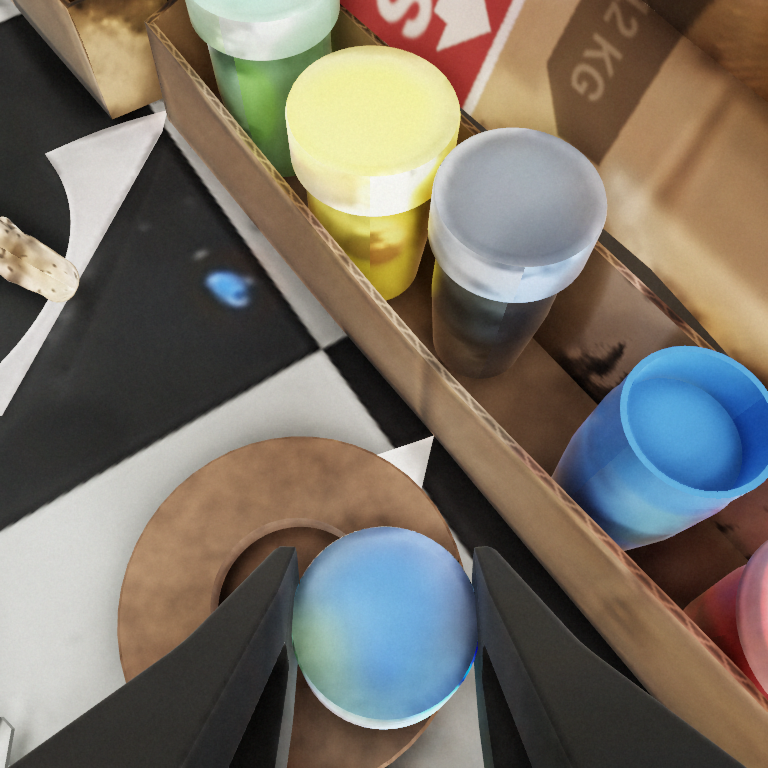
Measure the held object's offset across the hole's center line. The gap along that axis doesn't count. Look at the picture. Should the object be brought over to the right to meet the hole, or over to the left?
left
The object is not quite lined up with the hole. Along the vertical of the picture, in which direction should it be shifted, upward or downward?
Upward
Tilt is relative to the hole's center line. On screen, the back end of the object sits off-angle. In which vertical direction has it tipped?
Up
